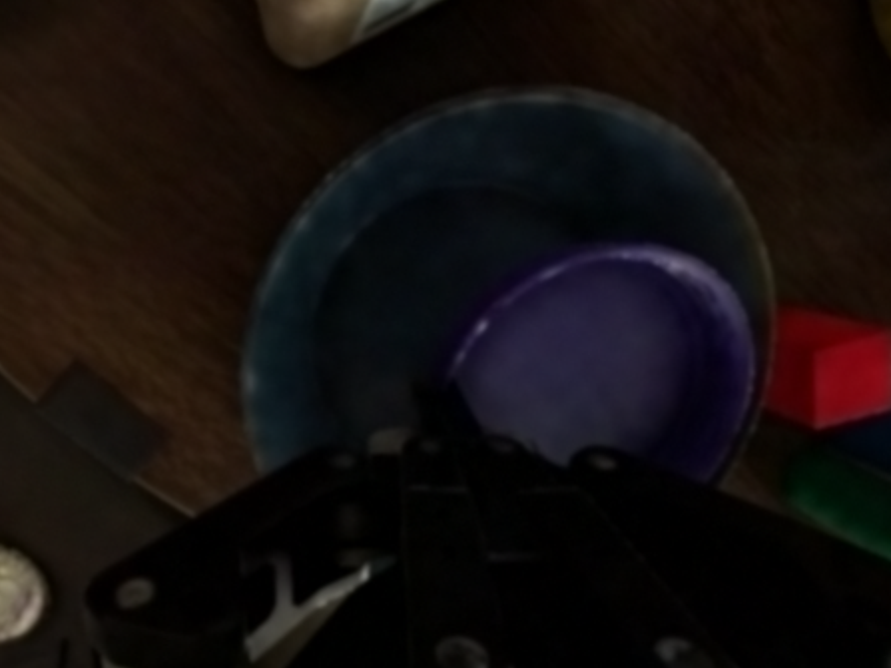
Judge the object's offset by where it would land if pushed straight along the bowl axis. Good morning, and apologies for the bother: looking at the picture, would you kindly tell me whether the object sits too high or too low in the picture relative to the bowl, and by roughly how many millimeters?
Too high, by 1.3 mm

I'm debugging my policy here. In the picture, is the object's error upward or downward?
Upward

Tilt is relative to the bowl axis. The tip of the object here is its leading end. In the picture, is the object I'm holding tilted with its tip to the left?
Yes

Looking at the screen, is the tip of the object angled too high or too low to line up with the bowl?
Too high

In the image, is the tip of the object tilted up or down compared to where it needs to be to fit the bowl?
up

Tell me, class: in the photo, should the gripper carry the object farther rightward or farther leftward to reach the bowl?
It should carry it farther leftward.

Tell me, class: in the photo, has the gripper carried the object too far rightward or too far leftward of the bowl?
It has carried it too far rightward.

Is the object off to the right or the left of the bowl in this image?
The right
